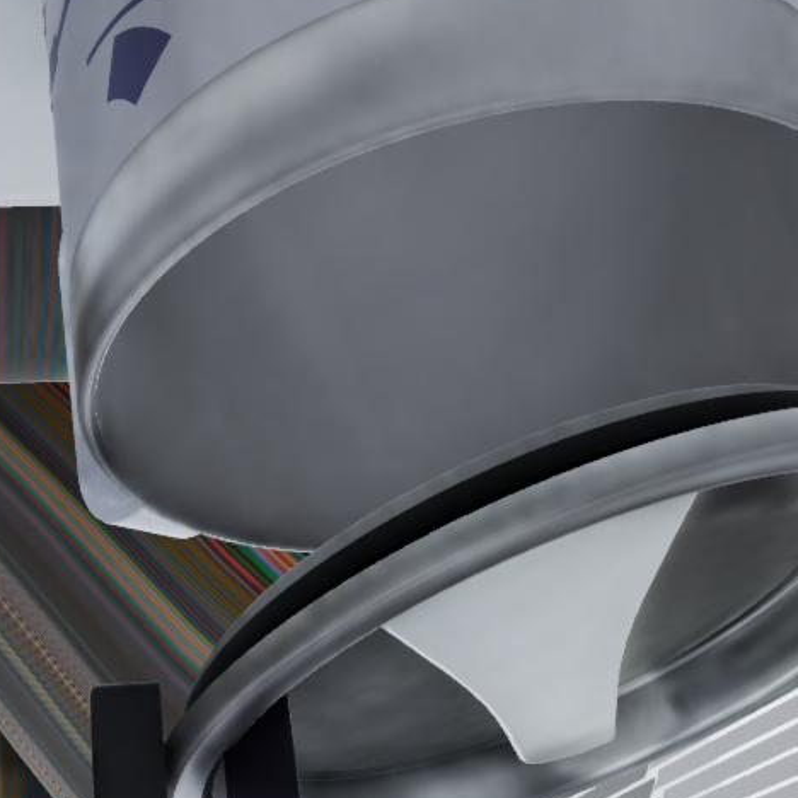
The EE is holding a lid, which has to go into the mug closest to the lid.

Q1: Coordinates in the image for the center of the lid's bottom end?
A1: (520,614)
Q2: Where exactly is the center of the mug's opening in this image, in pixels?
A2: (467,386)
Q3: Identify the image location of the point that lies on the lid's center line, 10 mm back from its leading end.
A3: (558,691)
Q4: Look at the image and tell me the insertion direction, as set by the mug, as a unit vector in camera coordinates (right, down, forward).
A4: [-0.09, -0.92, 0.39]
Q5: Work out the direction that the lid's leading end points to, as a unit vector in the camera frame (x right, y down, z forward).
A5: [-0.28, -0.84, 0.46]
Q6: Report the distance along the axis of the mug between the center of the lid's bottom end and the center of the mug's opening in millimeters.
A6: 25 mm
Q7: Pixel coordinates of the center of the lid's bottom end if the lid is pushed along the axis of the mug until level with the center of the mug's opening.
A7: (478,427)
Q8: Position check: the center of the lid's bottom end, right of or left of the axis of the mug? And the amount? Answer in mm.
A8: 0 mm
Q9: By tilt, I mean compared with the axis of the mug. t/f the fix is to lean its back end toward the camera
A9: false
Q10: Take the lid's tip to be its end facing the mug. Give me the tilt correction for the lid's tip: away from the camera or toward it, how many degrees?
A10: Toward the camera, 2°
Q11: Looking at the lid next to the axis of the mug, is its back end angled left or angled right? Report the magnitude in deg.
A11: Right, 12 degrees
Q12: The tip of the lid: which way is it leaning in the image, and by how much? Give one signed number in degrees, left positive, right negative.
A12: 12°
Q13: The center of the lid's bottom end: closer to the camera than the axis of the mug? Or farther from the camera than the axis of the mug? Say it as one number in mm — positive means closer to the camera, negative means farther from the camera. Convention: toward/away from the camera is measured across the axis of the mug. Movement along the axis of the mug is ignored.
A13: -10
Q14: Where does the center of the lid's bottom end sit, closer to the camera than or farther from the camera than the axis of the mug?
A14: Farther
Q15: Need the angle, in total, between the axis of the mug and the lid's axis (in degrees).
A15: 12 degrees
